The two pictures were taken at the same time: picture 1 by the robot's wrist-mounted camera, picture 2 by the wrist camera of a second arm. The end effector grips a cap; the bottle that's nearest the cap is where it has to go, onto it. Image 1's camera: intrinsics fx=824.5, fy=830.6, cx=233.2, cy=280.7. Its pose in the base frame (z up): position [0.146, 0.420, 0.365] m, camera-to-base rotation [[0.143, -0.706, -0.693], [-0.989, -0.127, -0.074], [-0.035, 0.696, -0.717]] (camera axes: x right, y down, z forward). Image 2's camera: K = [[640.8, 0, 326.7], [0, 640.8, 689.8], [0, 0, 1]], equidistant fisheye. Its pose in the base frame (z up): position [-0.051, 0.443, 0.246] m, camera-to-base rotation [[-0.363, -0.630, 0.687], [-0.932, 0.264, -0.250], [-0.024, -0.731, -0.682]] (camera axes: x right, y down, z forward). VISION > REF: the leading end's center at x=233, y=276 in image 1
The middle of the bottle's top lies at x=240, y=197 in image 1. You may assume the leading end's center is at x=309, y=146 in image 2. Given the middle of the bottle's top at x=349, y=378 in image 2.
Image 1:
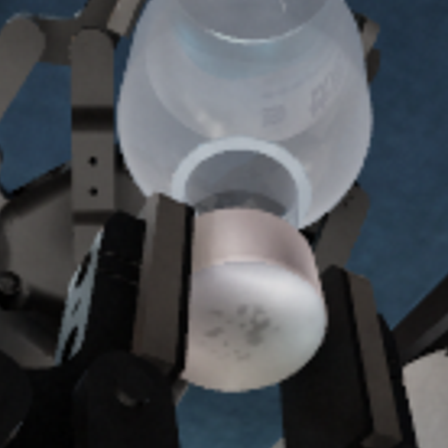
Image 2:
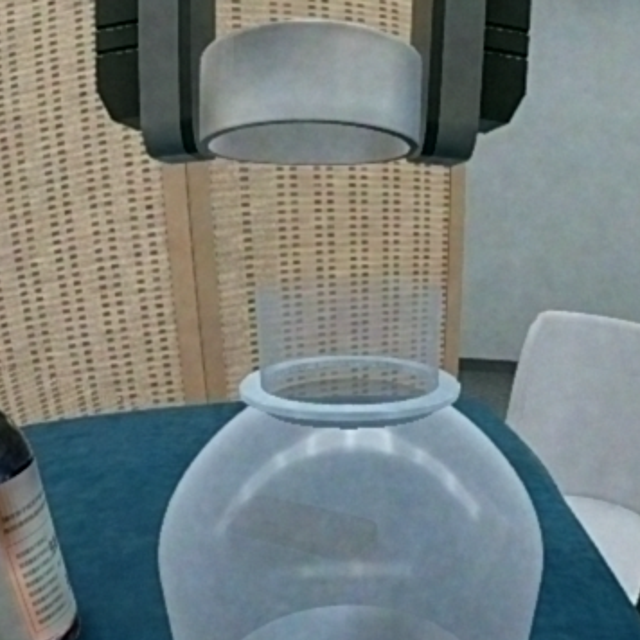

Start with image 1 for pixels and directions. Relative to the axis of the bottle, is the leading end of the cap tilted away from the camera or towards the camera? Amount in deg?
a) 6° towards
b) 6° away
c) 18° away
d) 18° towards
b

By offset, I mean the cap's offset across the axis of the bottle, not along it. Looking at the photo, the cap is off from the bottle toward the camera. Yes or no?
Yes

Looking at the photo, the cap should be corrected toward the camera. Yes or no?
No

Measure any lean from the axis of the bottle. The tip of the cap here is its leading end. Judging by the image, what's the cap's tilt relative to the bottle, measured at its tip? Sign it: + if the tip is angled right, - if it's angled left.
-6°

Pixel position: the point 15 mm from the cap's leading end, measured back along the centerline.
x=239, y=331

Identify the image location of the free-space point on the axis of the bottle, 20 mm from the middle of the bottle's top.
x=237, y=259

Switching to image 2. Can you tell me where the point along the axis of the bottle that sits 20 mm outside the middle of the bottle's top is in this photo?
x=347, y=241

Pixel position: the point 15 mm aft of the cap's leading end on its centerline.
x=311, y=55

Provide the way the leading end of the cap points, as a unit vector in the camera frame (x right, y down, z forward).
[-0.02, 0.82, 0.58]

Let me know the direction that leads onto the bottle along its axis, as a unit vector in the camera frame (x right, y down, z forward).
[0.02, 0.73, 0.68]

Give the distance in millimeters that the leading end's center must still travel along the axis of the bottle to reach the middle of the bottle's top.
34.3 mm

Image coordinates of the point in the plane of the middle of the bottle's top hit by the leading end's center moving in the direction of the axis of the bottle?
x=316, y=366

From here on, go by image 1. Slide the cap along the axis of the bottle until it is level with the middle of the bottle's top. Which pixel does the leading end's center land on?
x=239, y=163

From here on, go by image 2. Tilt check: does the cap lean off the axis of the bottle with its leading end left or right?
left

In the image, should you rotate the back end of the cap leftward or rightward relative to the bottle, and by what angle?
Leftward, 3°

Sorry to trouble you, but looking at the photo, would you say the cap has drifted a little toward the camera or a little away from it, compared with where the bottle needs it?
away

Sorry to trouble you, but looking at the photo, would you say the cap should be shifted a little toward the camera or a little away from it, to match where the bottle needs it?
toward
